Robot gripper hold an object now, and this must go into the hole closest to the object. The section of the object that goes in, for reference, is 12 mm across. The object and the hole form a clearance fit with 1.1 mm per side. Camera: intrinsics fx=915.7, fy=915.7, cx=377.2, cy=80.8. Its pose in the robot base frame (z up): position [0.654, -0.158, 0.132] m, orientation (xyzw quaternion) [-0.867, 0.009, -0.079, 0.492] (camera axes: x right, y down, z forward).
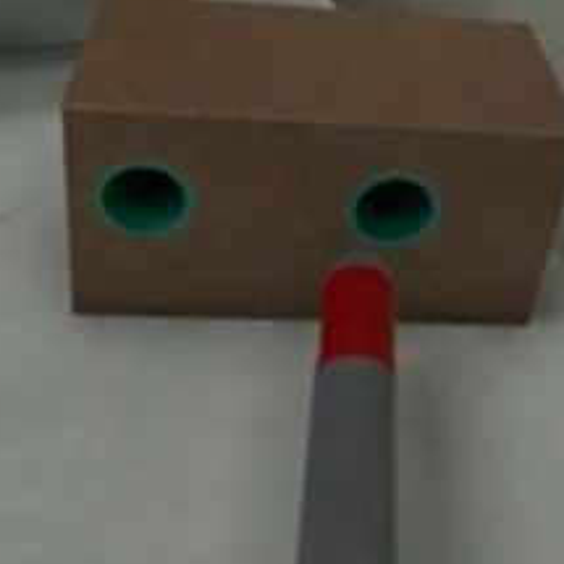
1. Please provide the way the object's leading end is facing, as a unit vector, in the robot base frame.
[0.11, 0.99, -0.05]

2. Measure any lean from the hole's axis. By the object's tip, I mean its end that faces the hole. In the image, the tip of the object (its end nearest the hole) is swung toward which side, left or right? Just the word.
right

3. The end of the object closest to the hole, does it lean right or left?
It leans right.

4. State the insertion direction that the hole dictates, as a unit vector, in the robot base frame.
[0.00, 1.00, 0.00]

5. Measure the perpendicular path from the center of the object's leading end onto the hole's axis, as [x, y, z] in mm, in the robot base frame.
[7.3, 0.0, 0.5]

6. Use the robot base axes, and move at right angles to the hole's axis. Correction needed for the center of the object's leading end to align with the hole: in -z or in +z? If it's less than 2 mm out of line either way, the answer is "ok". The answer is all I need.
ok

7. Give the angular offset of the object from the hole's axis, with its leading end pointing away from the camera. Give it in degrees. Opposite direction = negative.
5

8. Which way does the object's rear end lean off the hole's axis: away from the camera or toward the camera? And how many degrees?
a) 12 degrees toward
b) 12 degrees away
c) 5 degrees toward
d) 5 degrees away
c

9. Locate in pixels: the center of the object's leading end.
[360, 265]

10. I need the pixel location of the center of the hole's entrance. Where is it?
[394, 210]

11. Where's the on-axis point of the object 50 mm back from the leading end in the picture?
[348, 534]

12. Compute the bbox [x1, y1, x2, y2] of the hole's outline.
[354, 179, 433, 240]

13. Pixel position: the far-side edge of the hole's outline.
[397, 240]

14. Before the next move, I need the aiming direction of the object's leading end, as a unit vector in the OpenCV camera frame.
[0.01, -0.46, 0.89]

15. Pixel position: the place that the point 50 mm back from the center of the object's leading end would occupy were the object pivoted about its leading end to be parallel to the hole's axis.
[391, 550]

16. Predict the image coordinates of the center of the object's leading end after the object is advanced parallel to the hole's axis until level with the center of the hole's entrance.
[354, 211]

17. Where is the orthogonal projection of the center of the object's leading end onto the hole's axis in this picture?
[403, 265]
